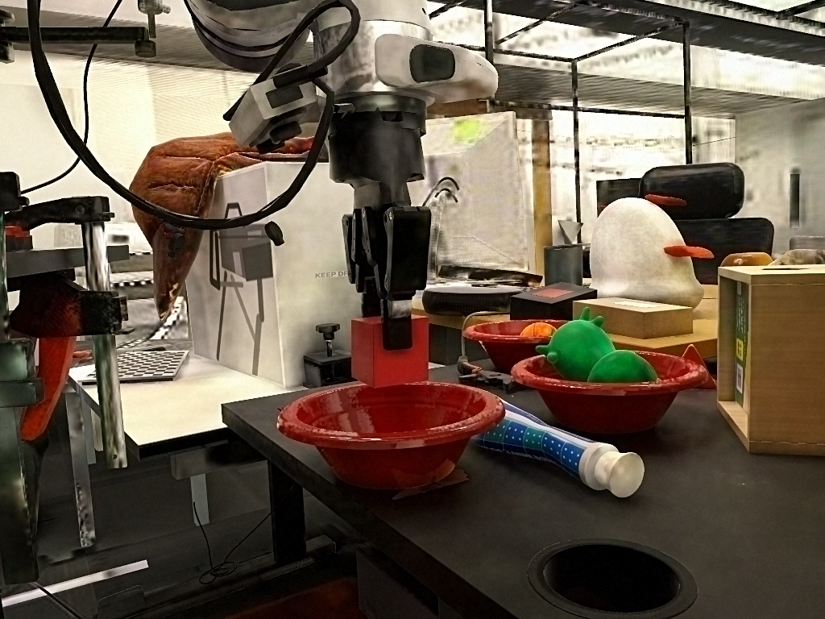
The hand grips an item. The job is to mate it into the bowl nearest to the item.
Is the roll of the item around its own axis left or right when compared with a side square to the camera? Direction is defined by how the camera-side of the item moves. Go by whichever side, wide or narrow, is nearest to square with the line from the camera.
Right
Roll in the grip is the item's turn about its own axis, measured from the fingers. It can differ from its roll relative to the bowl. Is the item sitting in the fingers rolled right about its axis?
Yes
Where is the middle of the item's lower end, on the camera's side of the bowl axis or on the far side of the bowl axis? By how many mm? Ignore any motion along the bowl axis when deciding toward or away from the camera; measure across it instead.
Hard to tell from this view: somewhere between 3 mm to the camera's side and 11 mm to the far side. A closer look or another angle would help.
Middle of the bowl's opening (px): [392, 404]
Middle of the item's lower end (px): [389, 378]
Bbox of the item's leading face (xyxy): [350, 370, 429, 388]
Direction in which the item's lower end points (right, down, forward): [0.04, 0.99, 0.11]
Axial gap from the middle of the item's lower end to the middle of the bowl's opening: 21 mm
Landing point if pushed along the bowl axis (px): [390, 404]
